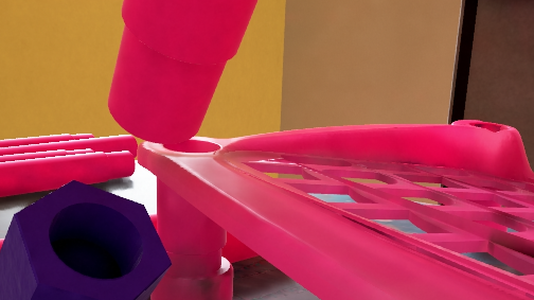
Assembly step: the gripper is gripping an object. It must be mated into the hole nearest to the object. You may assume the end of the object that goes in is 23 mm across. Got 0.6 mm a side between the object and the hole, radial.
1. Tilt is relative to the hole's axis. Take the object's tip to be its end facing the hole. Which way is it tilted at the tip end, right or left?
right
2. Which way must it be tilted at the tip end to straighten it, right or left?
left
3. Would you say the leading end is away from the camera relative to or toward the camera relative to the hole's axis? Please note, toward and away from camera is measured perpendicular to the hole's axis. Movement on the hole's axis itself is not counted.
Away
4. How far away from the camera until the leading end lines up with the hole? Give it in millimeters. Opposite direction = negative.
-14
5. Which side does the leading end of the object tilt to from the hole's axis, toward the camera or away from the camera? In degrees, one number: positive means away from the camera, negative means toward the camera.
4
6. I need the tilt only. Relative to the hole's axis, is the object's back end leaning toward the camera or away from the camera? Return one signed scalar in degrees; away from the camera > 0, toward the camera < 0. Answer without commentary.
-4
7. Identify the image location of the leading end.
(154, 113)
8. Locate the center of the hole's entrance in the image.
(98, 239)
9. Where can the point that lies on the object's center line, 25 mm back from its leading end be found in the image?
(182, 25)
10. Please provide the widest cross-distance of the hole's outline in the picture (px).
97 px
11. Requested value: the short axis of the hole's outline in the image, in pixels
72 px
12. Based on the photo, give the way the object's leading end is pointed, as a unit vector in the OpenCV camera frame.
[-0.37, 0.68, 0.64]
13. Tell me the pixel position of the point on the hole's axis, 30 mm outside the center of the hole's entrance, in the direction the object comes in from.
(141, 159)
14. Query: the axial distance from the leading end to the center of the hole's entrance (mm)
33 mm
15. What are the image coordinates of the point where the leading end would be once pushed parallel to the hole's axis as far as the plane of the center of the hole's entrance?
(109, 200)
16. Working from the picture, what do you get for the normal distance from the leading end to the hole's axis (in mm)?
15 mm
